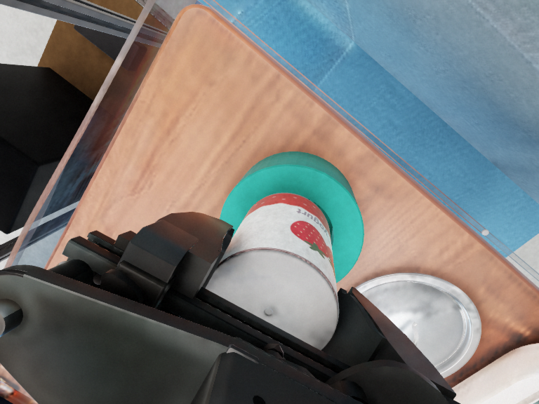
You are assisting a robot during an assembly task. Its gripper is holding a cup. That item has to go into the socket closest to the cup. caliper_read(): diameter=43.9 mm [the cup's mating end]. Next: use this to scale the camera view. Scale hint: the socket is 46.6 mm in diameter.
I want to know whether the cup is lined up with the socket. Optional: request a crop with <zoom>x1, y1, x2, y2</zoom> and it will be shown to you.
<zoom>140, 130, 360, 350</zoom>
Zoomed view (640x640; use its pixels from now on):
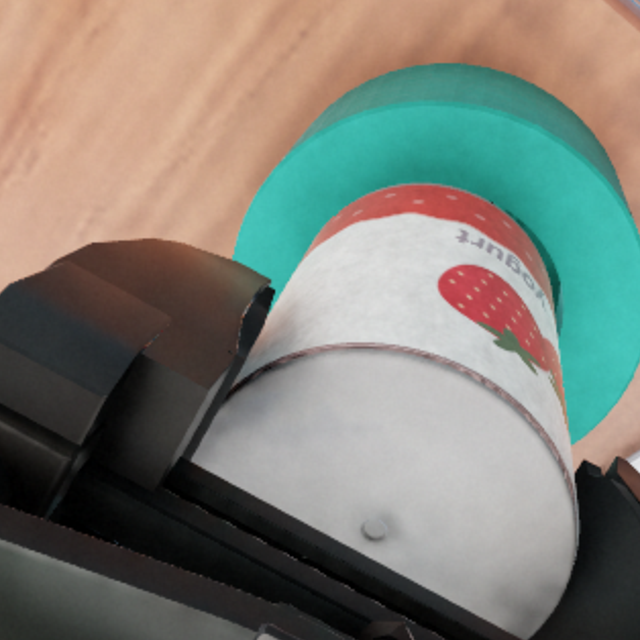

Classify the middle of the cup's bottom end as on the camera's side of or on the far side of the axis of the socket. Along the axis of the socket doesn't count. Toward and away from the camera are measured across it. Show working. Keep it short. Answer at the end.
Leading end at (424, 300), socket at (434, 308)
Gap along the axis ≈ 7.4 mm
Pushed straight in, it lands at (427, 282)
Its miss has a component of 23.7 px towards the camera
Scale that way ≈ 4.93 px/mm
Offset = 23.7 / 4.93 = 4.8 mm
Answer: camera's side

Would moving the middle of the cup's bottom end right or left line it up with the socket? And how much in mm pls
2.0 mm right
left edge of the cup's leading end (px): (303, 276)
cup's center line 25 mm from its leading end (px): (408, 372)
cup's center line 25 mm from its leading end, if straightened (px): (409, 374)
